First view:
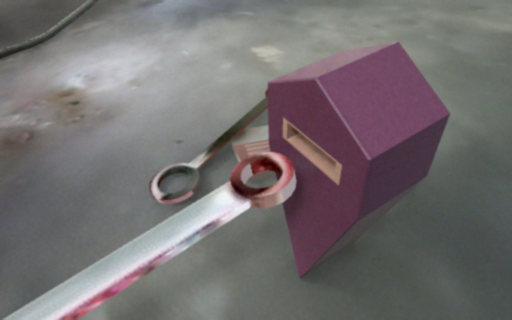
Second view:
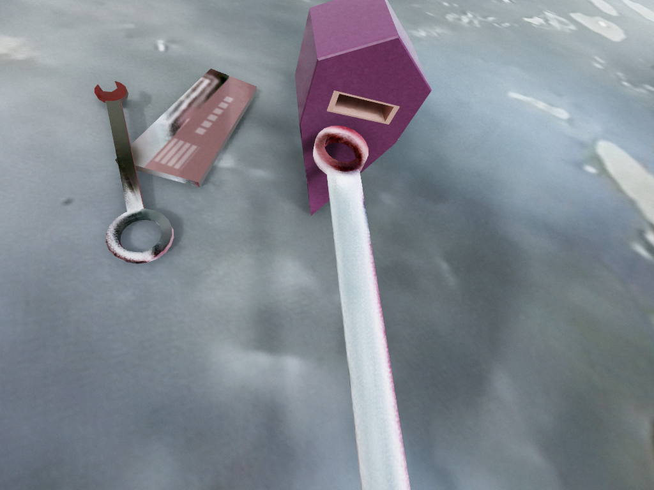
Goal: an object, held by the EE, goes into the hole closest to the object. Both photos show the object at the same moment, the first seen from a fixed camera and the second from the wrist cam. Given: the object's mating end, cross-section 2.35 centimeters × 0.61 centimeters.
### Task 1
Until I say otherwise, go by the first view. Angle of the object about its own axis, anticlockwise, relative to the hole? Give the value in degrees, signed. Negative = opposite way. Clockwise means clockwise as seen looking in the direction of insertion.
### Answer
8

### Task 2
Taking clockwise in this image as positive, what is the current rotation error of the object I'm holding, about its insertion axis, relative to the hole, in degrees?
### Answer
-8°

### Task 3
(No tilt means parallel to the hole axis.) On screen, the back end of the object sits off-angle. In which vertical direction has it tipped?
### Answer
Down

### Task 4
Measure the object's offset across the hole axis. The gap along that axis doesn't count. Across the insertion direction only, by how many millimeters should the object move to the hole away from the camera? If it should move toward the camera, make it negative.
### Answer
-14.0 mm

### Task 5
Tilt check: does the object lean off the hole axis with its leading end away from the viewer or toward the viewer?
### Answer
toward

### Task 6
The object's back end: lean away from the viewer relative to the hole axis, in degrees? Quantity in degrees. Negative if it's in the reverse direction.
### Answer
3
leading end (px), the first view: (288, 163)
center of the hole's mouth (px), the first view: (309, 149)
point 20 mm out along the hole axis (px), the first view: (262, 174)
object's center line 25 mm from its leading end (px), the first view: (233, 198)
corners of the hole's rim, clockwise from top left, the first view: (287, 122), (336, 162), (333, 179), (286, 139)
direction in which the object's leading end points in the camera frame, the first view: [0.80, -0.49, 0.34]
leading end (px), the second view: (337, 130)
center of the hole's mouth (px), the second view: (363, 108)
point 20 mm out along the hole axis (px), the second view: (371, 142)
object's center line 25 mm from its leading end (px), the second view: (344, 177)
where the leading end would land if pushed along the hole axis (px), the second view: (336, 126)
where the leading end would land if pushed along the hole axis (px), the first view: (293, 160)

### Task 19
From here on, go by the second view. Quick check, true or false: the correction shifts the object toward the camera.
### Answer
True

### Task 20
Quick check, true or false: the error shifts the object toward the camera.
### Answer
False
